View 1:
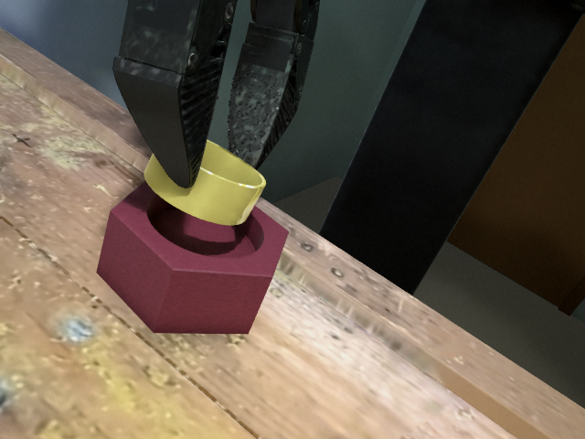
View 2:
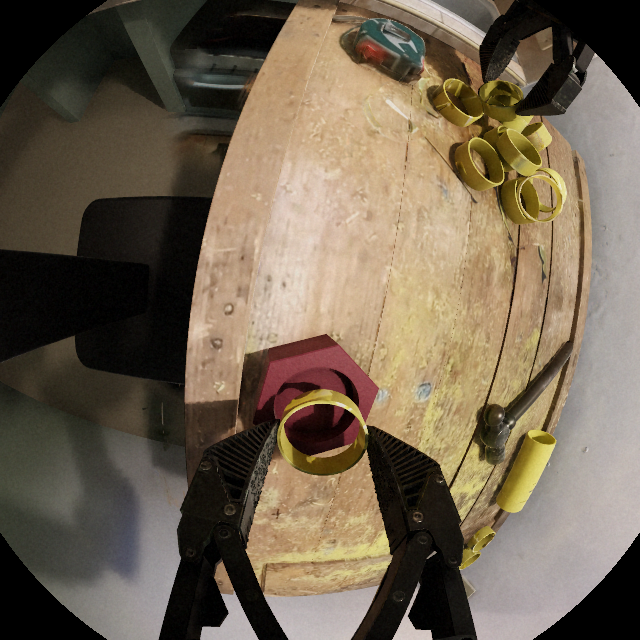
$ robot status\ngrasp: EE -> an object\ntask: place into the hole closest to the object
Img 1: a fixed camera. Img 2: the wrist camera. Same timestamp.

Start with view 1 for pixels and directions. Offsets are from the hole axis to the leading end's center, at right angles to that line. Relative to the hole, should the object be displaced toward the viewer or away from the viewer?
Toward the viewer

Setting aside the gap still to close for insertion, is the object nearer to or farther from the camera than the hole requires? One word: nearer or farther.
farther

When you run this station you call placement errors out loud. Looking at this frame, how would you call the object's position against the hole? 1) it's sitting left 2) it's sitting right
1

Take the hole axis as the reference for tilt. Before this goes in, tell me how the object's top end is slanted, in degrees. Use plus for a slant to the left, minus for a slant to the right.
-9°

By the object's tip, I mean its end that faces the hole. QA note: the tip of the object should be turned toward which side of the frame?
Right

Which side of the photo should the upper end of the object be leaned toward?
The left.

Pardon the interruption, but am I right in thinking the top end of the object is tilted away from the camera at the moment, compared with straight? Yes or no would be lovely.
Yes

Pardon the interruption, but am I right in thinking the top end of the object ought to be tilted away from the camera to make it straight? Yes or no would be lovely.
No
